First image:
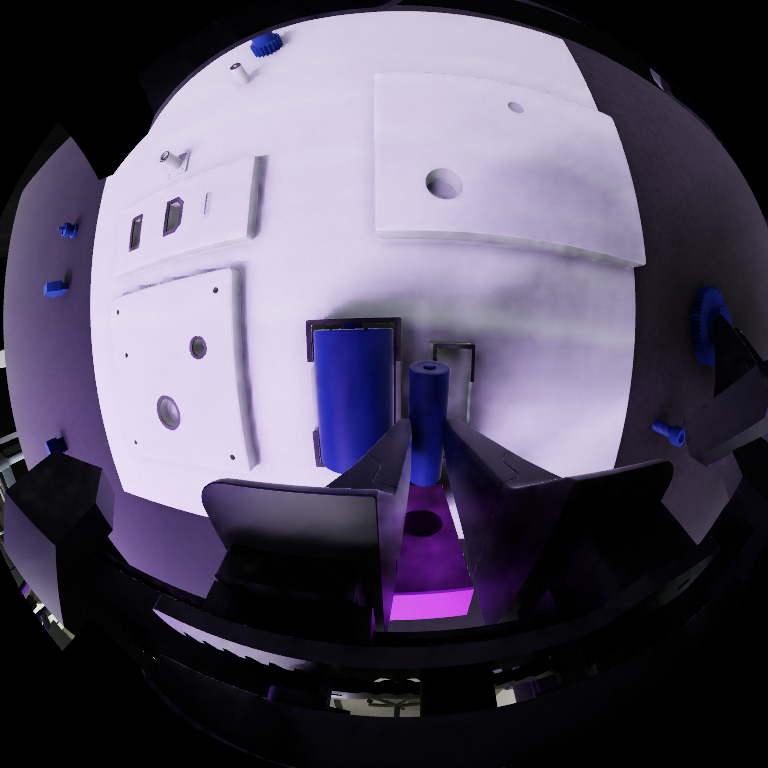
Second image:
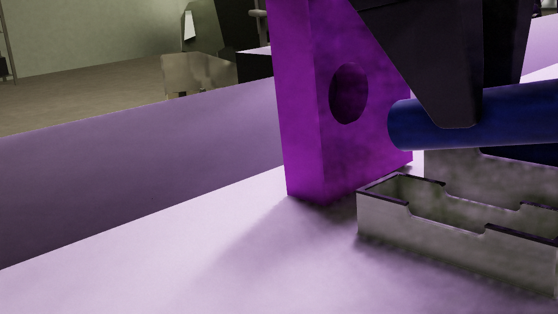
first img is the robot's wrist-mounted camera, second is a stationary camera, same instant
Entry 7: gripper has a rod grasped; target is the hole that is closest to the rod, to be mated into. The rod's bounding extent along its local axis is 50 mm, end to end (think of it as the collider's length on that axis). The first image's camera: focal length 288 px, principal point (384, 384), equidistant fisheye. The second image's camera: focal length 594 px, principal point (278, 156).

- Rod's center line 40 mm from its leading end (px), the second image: (537, 112)
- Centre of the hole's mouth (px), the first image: (421, 522)
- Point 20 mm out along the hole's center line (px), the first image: (422, 484)
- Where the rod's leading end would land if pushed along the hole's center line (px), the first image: (422, 512)

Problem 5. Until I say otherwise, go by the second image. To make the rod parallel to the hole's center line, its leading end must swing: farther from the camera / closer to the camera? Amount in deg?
Closer, 4 deg
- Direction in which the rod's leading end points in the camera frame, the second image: [-0.65, 0.04, 0.76]
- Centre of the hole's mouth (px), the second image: (349, 93)

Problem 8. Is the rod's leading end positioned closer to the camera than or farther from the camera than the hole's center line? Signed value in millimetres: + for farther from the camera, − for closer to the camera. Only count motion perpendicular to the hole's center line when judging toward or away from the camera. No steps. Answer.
1.3

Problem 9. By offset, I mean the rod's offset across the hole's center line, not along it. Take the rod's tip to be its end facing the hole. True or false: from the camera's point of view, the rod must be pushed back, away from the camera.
False
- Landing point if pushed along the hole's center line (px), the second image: (348, 117)
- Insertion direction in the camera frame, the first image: [0.02, 0.98, 0.20]
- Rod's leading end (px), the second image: (401, 125)
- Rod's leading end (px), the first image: (423, 475)
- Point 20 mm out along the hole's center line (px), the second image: (402, 99)
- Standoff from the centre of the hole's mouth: 20.1 mm

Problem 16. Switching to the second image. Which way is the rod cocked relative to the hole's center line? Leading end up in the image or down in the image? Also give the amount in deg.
Down, 12 deg

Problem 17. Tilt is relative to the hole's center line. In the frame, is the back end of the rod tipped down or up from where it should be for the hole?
up
